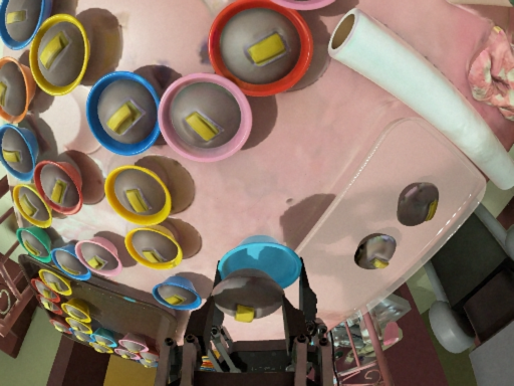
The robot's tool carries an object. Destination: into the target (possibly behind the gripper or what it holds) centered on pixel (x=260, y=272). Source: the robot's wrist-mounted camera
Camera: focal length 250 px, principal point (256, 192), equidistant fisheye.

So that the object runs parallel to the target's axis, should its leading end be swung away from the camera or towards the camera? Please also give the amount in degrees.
1 deg towards
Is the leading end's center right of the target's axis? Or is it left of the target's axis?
left
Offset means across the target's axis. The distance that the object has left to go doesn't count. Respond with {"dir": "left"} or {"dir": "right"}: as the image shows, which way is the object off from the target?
{"dir": "left"}
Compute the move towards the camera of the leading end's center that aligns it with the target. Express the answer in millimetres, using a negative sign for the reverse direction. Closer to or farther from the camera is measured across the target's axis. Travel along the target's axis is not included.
4.0
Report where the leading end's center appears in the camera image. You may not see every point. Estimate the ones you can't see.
(248, 281)
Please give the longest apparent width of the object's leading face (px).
47
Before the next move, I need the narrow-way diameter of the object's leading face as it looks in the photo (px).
27
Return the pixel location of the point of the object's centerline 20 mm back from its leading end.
(248, 300)
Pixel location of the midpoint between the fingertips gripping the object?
(248, 296)
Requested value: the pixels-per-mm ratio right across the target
1.1
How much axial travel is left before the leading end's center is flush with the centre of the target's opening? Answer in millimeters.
7.3 mm
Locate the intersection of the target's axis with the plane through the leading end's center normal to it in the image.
(260, 278)
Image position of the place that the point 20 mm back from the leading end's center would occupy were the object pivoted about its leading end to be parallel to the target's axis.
(249, 300)
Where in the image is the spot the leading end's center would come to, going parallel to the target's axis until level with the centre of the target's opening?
(248, 275)
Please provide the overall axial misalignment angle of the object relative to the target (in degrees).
2
